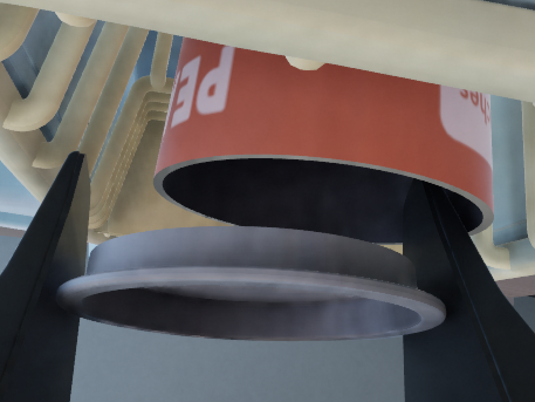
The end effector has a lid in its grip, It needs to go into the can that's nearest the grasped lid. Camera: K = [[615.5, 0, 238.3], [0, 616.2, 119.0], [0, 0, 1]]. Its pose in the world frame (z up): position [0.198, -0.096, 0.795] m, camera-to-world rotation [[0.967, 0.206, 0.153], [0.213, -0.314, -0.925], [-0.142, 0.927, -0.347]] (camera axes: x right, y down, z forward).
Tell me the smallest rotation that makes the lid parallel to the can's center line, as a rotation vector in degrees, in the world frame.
[6, -4, 0]
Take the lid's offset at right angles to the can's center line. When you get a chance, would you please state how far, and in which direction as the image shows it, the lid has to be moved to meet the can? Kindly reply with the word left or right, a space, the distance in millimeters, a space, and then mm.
right 10.7 mm
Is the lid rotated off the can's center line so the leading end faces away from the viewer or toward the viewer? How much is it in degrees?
5.2 degrees away
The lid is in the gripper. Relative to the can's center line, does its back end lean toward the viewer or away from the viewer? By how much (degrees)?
5.2 degrees toward
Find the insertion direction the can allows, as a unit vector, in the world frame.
[0.00, 0.00, -1.00]
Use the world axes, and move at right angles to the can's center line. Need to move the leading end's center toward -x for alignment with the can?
no
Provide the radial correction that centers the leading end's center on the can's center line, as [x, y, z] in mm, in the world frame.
[10.4, 2.4, 0.0]
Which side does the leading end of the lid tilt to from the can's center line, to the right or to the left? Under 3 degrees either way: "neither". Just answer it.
left
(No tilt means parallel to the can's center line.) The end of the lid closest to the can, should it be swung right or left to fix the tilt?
It should be swung right.
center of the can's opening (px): (316, 207)
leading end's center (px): (250, 270)
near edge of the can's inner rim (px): (330, 161)
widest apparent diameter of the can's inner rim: 322 px
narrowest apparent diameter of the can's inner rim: 76 px
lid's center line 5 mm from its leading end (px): (249, 298)
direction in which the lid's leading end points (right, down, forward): [0.04, -0.90, 0.44]
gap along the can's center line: 13.3 mm
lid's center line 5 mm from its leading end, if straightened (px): (247, 298)
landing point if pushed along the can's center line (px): (260, 199)
